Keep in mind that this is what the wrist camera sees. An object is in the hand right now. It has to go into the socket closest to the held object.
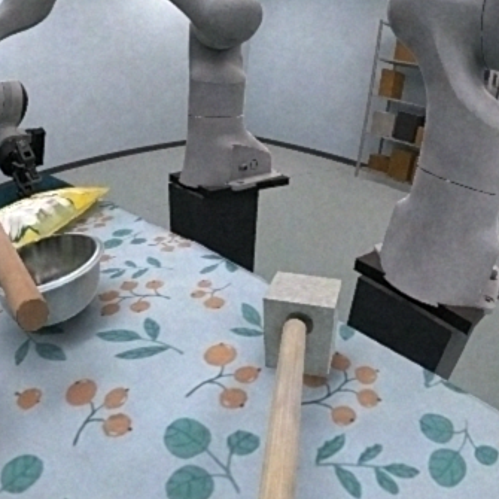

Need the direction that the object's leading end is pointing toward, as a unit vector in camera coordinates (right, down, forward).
[0.07, -0.56, 0.82]

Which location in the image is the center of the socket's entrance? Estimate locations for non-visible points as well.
[299, 324]

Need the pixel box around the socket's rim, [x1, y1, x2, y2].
[285, 311, 313, 335]

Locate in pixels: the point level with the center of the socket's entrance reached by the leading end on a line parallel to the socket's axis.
[296, 323]

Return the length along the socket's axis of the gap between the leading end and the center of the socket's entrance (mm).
5.6 mm

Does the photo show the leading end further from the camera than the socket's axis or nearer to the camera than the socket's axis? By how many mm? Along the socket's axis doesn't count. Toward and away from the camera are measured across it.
Further, 0.8 mm

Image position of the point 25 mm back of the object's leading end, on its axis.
[292, 348]

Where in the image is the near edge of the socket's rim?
[303, 312]

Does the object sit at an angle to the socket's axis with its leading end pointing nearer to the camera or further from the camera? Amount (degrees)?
Further, 6°

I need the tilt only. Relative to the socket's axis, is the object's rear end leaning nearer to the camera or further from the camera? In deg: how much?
Nearer, 6°

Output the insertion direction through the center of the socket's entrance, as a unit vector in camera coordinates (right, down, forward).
[0.24, -0.59, 0.77]

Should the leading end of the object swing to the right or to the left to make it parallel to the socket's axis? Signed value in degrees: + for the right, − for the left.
8

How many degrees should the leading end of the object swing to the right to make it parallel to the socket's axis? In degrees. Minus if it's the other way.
8

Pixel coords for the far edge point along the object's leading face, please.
[291, 337]

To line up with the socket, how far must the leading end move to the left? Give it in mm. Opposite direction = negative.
-2.0

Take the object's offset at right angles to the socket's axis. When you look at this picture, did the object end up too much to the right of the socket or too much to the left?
left

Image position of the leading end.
[294, 328]
